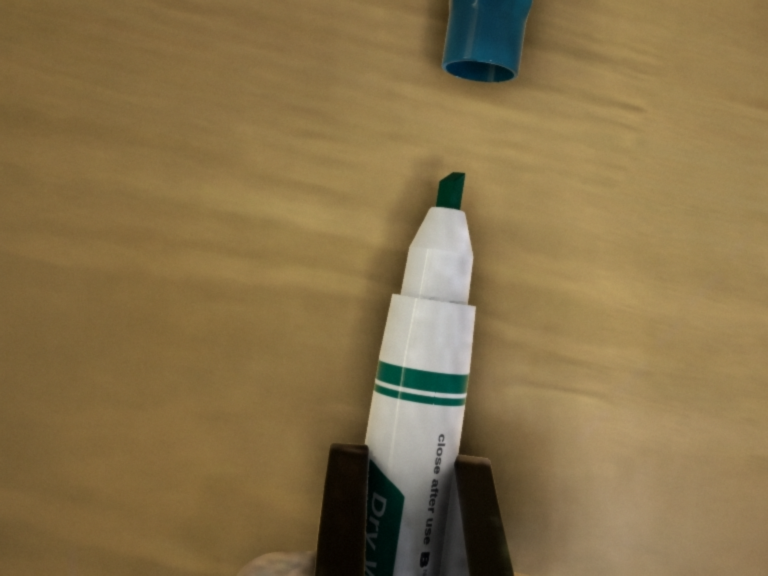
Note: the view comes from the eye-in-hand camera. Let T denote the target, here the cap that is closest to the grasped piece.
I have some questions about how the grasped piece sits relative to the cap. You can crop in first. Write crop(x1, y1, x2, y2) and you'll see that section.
crop(290, 10, 630, 350)
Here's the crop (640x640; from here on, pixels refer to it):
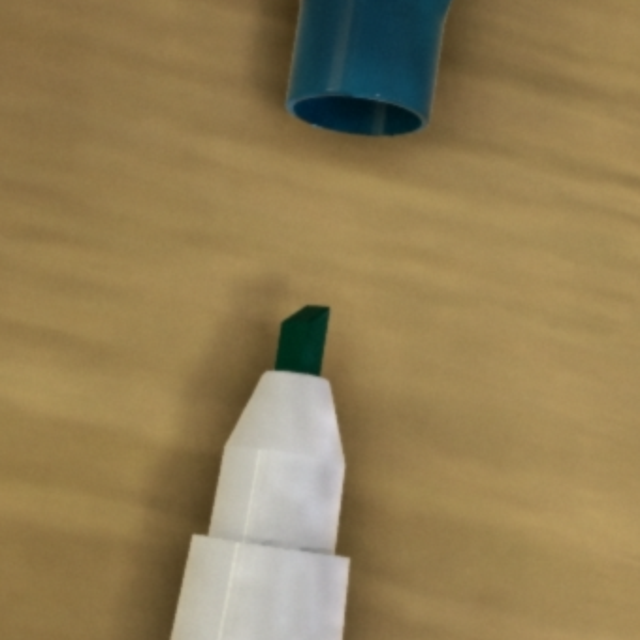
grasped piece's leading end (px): (312, 302)
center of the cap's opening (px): (357, 116)
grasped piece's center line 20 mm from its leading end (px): (281, 501)
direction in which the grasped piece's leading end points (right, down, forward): [0.15, -0.99, 0.00]
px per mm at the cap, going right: 10.0
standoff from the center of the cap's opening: 19.5 mm
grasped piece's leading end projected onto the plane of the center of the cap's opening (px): (340, 108)
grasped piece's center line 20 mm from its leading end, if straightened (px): (283, 501)
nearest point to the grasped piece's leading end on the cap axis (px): (329, 308)
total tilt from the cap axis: 1 degree
